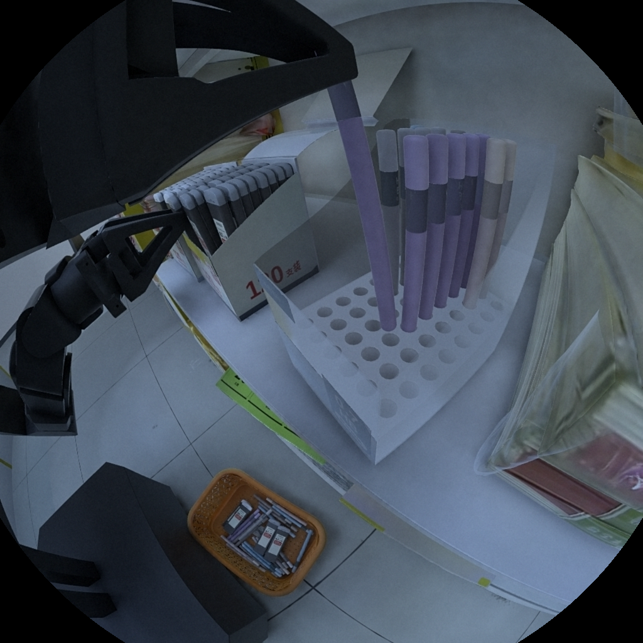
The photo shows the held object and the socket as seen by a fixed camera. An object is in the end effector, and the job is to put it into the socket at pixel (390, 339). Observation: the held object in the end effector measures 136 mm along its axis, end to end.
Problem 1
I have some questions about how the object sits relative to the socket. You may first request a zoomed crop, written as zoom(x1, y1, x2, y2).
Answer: zoom(350, 270, 450, 370)
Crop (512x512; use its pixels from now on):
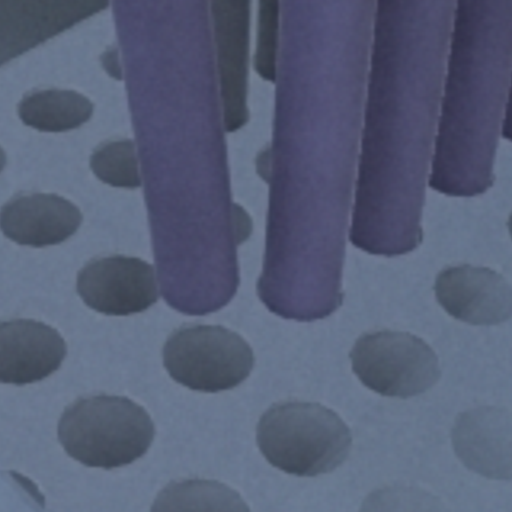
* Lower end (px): (199, 291)
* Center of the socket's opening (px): (208, 354)
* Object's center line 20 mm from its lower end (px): (179, 135)
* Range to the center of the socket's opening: 13.5 cm
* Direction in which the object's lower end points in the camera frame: [0.26, 0.73, 0.64]
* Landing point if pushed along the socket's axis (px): (198, 313)
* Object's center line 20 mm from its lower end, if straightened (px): (203, 141)

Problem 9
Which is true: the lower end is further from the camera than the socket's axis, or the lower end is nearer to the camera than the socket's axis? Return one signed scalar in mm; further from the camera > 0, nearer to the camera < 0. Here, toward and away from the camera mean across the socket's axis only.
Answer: 6

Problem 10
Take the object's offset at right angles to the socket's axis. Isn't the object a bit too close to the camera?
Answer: No

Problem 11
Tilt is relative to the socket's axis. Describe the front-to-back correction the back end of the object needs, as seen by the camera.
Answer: Leaning toward the camera

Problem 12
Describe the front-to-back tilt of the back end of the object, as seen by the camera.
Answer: Leaning away from the camera

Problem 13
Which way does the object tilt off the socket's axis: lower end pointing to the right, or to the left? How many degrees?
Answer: 6° right

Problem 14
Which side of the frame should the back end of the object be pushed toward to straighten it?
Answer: Right
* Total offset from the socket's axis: 6 mm
